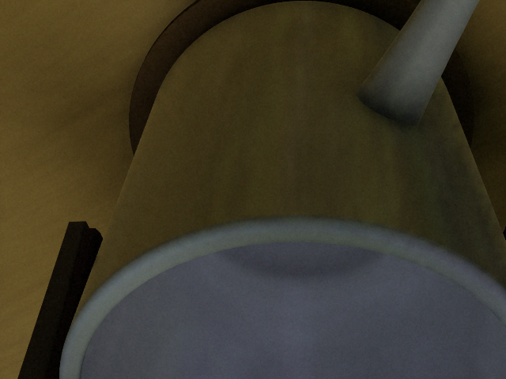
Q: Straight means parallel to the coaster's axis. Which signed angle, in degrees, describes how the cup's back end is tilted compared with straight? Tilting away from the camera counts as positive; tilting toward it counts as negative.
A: -6°

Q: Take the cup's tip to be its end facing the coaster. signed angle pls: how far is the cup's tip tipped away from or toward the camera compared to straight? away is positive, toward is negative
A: +6°

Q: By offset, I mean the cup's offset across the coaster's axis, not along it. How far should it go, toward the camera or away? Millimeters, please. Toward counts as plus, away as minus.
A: -1 mm

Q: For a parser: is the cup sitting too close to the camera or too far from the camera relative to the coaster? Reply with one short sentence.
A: It is too close to the camera.
